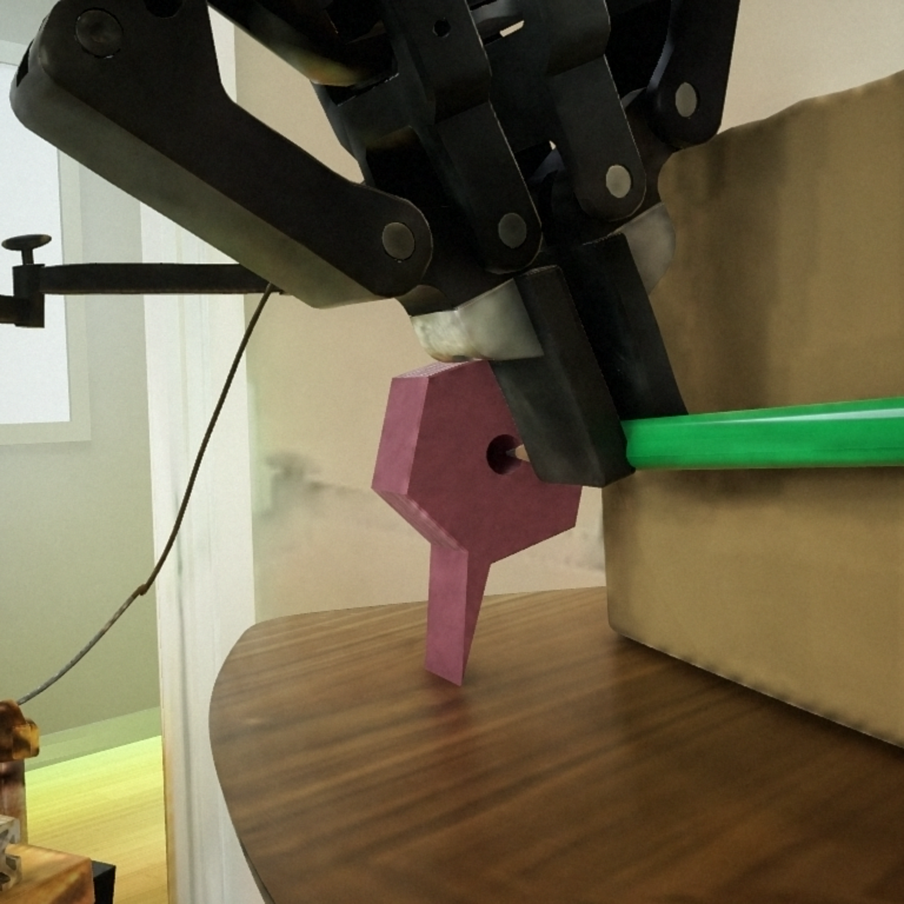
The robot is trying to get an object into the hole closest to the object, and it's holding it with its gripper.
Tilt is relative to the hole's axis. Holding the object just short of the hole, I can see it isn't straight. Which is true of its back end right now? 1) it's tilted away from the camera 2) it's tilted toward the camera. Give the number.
2
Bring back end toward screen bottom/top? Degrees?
Toward screen bottom, 4°
